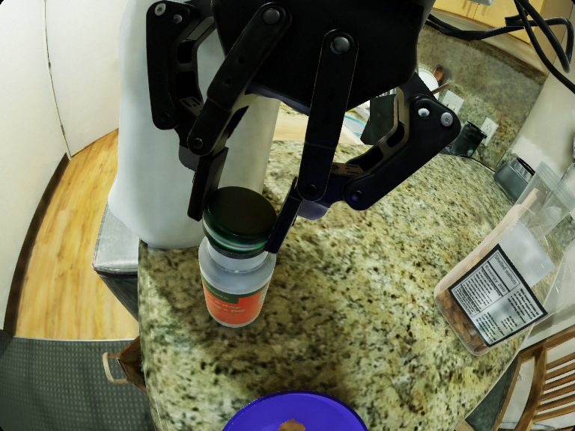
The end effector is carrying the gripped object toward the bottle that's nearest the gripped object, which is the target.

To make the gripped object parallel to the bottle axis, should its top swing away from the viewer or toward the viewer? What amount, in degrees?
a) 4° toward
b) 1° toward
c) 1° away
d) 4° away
a

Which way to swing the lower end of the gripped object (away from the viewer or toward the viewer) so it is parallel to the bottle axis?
away

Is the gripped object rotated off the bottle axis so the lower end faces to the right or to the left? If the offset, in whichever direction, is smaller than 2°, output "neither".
left

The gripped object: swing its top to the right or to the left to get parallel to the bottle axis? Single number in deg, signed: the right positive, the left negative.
-9
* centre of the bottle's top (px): (239, 231)
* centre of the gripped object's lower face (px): (236, 226)
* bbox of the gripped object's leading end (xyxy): [201, 202, 270, 255]
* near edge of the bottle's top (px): (237, 259)
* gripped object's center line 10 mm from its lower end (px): (240, 213)
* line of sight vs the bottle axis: 39°
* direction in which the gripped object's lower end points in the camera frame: [-0.36, 0.71, 0.61]
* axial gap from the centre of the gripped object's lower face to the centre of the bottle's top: 4.5 mm
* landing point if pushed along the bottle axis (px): (236, 231)
